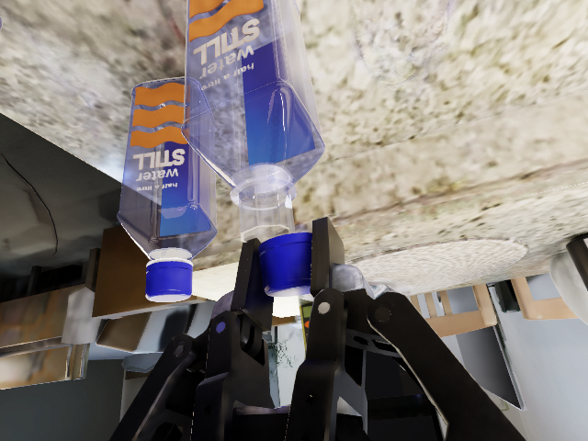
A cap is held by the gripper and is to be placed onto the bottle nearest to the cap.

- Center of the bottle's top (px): [267, 235]

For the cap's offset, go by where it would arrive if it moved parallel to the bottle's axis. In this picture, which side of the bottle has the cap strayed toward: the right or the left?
It has strayed toward the right.

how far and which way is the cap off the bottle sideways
10.8 mm right

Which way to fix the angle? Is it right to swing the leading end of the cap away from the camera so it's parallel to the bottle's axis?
Yes

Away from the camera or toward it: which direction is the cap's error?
Away from the camera.

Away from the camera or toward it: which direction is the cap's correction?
Toward the camera.
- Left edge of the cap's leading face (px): [258, 248]
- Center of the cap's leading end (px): [291, 244]
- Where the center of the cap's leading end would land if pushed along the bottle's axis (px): [291, 237]
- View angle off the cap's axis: 73°
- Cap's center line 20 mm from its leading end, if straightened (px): [296, 285]
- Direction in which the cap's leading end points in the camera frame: [-0.14, -0.92, 0.35]
